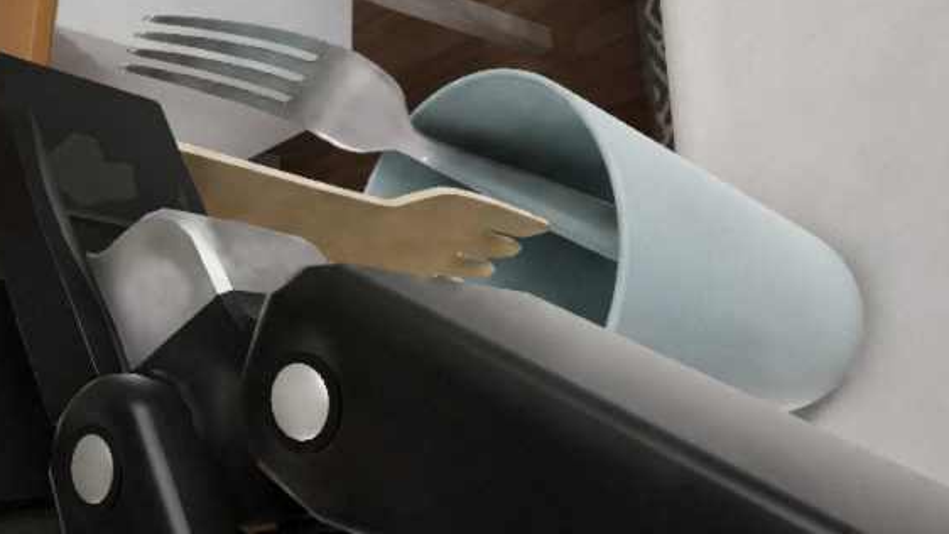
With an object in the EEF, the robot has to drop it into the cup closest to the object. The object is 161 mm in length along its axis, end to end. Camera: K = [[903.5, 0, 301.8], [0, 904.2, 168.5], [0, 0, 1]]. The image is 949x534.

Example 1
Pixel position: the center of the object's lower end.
(502, 261)

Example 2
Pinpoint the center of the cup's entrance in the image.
(461, 257)

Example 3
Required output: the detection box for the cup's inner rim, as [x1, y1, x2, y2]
[350, 77, 616, 451]

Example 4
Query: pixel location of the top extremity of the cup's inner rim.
(494, 76)

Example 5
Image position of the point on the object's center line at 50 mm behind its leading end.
(365, 233)

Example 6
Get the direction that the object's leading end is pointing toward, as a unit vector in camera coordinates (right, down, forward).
[0.63, 0.17, 0.76]

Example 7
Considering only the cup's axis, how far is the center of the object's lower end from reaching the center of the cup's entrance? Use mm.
4.8 mm

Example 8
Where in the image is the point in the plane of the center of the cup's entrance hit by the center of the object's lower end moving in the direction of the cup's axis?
(518, 264)

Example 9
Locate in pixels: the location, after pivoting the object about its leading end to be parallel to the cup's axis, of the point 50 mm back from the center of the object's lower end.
(306, 223)

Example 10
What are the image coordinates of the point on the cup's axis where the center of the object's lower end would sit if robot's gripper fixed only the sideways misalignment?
(446, 254)

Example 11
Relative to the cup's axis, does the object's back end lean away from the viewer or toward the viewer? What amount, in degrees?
Toward, 18 degrees

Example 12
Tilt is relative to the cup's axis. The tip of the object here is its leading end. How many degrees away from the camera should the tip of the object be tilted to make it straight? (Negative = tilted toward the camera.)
-18°

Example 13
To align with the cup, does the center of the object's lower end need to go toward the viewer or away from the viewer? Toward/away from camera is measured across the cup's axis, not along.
Away

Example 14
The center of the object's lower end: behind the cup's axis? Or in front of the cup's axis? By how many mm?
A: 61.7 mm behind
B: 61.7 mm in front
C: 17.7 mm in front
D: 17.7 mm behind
C

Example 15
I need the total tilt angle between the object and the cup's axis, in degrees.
18 degrees
